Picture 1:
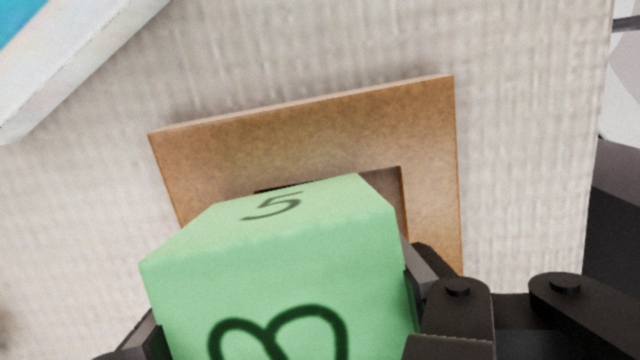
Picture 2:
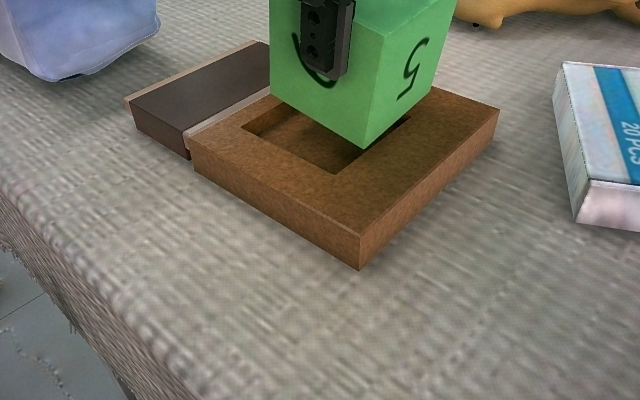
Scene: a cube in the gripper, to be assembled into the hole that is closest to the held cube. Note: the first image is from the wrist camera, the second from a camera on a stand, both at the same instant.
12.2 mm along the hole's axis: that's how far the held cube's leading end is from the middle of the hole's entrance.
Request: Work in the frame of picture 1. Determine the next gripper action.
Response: Swing the cube's tail end 10.4° further from the camera, pivoting on its leading end. Shift the cube 0.018 m to the right. Then push it straight in.
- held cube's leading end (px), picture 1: (301, 255)
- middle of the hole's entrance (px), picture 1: (338, 243)
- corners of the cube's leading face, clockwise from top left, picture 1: (212, 203), (356, 171), (383, 304), (248, 333)
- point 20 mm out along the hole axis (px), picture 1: (340, 266)
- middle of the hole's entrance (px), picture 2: (326, 121)
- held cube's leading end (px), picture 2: (351, 92)
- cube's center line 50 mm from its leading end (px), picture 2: (363, 11)
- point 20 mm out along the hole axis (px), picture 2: (326, 90)
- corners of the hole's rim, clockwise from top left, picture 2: (239, 127), (320, 80), (411, 116), (334, 175)
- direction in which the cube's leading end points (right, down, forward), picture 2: [-0.07, 0.63, 0.77]
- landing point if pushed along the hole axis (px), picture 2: (350, 111)
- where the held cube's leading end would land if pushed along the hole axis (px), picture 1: (302, 242)
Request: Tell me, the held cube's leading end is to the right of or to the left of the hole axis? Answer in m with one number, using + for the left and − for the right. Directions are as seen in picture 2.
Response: -0.014
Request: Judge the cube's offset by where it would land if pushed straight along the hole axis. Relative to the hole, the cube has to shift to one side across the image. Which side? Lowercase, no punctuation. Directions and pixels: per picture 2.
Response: left
